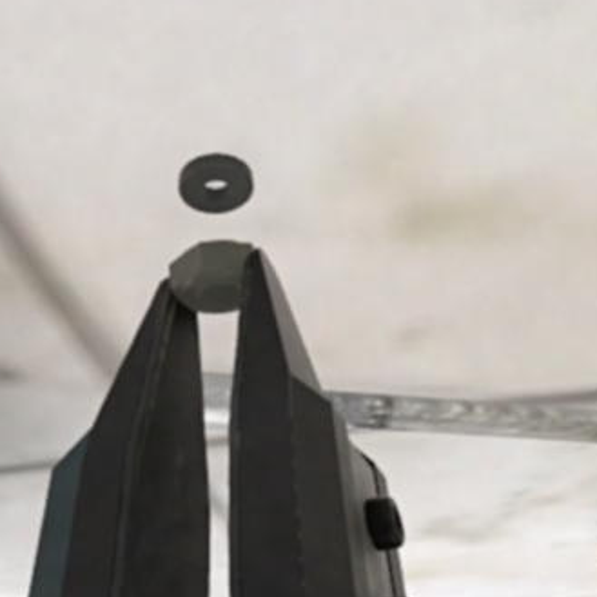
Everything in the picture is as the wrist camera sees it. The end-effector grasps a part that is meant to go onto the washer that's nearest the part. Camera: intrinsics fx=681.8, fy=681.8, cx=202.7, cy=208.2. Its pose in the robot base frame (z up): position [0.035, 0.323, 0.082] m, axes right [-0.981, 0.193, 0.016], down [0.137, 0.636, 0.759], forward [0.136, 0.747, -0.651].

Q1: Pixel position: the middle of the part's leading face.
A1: (217, 260)
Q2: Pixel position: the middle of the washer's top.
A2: (216, 191)
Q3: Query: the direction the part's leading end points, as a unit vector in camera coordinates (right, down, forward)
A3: [-0.08, -0.82, 0.56]
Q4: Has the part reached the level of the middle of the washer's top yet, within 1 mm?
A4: No
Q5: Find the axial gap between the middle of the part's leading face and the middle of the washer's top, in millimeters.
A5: 12 mm
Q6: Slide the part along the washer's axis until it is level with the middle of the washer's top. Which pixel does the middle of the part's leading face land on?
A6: (215, 202)
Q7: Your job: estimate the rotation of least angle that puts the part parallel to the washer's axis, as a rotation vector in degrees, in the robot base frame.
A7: [7, 2, 0]
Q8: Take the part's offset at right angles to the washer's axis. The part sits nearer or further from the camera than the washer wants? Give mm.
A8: Further, 3 mm.
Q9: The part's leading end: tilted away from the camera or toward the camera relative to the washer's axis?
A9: Toward
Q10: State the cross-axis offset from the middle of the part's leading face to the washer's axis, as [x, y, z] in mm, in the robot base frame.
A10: [-0.7, -3.0, 0.0]
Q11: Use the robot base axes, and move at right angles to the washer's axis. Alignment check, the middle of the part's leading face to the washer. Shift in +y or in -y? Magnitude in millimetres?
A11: -y, 3 mm
